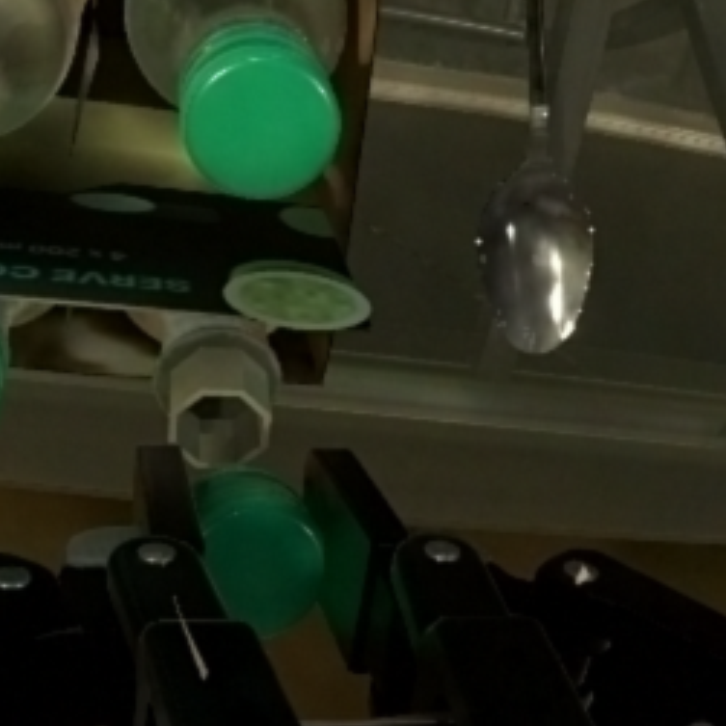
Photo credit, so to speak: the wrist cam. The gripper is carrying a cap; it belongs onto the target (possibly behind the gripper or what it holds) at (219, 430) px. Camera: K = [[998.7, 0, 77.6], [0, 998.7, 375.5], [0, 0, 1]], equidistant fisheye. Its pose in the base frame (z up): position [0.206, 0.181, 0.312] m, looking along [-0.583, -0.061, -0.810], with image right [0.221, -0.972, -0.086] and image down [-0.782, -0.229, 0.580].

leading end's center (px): (235, 534)
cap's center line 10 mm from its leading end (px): (245, 557)
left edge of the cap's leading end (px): (163, 541)
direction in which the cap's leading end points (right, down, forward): [-0.02, -0.24, 0.97]
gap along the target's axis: 23 mm
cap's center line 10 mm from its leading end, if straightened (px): (237, 576)
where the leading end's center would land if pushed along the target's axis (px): (231, 449)
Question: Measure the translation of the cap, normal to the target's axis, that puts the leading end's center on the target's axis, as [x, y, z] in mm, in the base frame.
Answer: [3.7, 3.7, 0.0]
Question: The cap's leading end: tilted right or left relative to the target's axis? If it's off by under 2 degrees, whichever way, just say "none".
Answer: left
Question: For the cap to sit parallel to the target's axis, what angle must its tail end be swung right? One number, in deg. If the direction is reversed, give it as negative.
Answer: -8
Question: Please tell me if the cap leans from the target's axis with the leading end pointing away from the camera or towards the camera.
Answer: away
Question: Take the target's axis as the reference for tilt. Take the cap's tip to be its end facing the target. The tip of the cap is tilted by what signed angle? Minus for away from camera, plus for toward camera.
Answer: -21°
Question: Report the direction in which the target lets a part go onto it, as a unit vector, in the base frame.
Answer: [0.00, 0.00, -1.00]
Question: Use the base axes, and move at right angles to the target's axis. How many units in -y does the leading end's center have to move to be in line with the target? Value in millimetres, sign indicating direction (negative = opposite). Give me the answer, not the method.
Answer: -4
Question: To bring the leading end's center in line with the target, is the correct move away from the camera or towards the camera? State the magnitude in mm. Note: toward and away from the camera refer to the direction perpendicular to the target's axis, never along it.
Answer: towards, 5 mm
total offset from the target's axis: 5 mm
